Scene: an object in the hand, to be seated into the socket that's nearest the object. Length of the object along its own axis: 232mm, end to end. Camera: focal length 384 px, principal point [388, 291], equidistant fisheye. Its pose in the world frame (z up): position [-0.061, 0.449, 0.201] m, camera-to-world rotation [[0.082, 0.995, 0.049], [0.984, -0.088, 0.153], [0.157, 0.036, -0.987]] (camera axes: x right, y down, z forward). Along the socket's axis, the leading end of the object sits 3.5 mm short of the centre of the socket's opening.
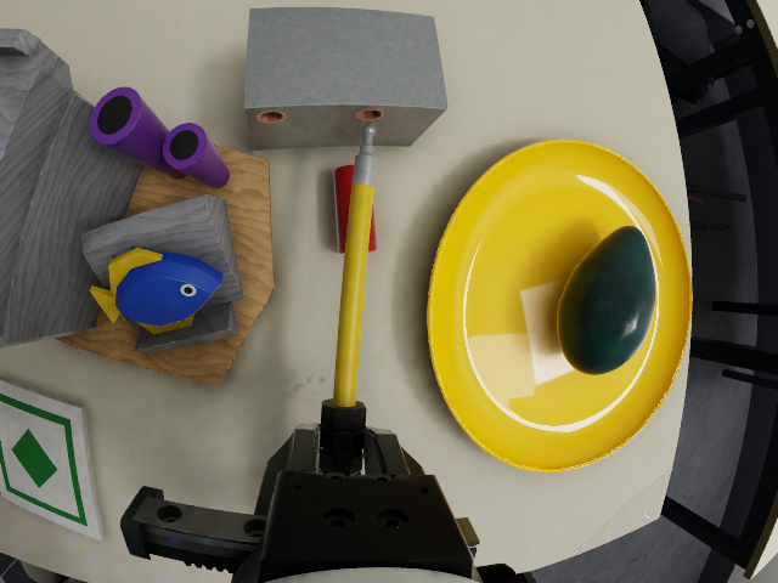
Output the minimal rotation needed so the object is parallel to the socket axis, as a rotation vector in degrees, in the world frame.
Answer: [0, 3, 10]
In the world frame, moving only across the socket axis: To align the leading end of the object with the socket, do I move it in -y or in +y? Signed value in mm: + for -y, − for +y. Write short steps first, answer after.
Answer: Move right ≈ 0.1 mm, along [0.00, 0.99, 0.14]
Move away from the camera ≈ 0.3 mm, along [0.00, 0.14, -0.99]
y: 0.1 × 0.99 + 0.3 × 0.14 = 0.1 mm
Answer: -0.1
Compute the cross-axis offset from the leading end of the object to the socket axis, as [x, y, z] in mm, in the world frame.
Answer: [0.0, 0.2, -0.3]
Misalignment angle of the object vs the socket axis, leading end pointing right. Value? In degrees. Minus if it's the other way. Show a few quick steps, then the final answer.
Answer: Leading end at [369, 121]
50 mm back along its center line: [358, 233]
If it were straight, that would be at [379, 235]
The difference has a component of 20.6 px left
At about 2.46 px/mm, that's 20.6 / 2.46 = 8.4 mm
Its rear end leans asin(8.4 / 50) = 10° that way, so its leading end points right
Answer: 10
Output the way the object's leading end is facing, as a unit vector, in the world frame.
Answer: [-0.98, 0.18, -0.05]
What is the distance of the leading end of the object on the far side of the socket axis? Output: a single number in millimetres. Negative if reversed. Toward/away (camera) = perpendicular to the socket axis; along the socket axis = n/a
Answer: -0.3
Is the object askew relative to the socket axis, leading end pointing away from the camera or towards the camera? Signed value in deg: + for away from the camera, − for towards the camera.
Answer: 4
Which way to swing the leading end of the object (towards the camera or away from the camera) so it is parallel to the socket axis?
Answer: Towards
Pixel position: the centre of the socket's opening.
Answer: [369, 114]
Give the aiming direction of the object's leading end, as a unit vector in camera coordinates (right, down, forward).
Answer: [0.09, -1.00, 0.03]
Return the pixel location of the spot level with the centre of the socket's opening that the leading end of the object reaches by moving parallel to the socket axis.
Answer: [369, 114]
